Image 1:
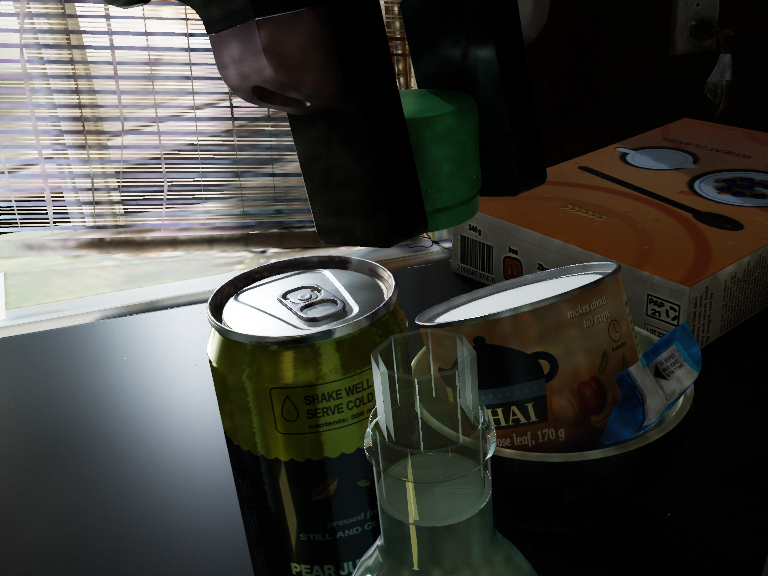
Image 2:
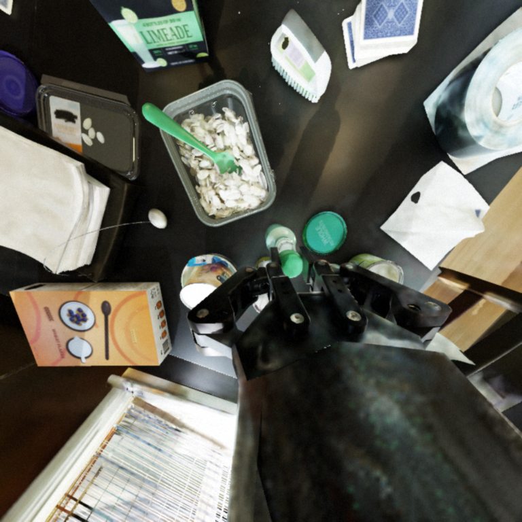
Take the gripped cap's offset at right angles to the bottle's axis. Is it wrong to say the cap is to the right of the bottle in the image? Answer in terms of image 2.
Yes

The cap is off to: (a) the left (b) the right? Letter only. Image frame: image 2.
a

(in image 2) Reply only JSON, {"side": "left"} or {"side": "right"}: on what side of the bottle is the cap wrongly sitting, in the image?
{"side": "left"}

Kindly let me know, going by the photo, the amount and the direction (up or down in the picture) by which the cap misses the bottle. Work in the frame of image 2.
Down, 4.5 mm

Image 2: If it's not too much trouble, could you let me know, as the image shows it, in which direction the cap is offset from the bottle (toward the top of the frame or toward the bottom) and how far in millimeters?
Toward the bottom of the frame, 4.5 mm

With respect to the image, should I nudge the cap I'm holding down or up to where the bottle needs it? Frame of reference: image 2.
up
